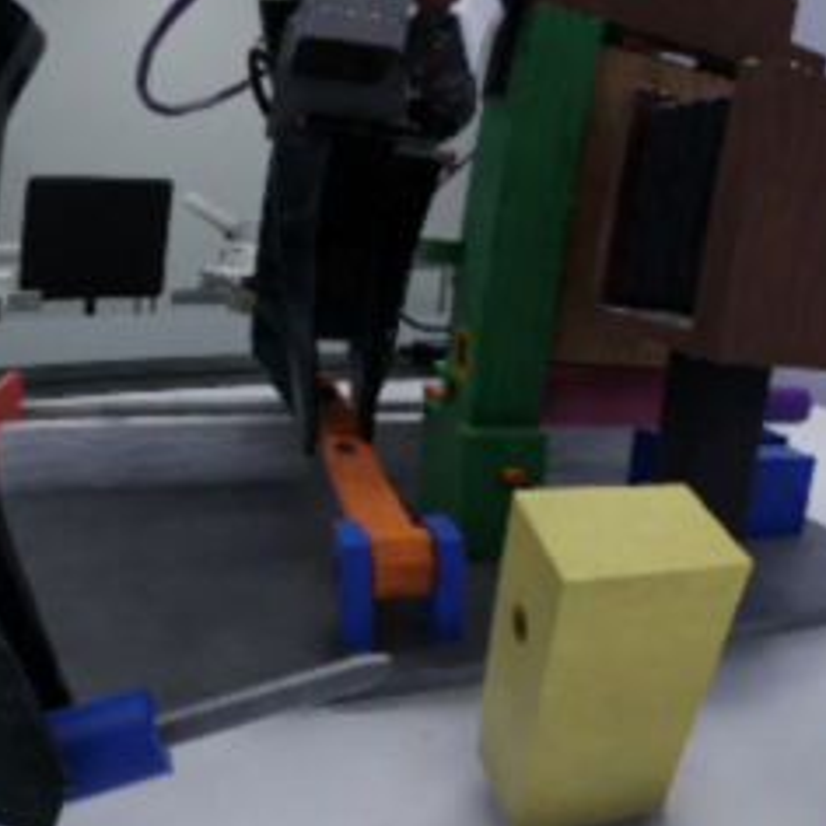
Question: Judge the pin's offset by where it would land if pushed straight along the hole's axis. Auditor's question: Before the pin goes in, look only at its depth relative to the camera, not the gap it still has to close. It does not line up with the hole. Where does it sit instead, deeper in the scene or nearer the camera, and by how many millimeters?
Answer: Deeper in the scene, 5 mm
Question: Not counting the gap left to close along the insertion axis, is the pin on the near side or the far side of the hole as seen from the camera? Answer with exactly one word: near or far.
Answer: far
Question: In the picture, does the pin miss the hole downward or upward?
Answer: It misses downward in the picture.
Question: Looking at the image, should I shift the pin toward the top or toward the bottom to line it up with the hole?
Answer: Shift it toward the top of the image.
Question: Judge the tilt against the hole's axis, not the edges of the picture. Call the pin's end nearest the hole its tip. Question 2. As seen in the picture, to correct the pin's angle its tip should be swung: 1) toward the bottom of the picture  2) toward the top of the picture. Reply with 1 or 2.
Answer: 1
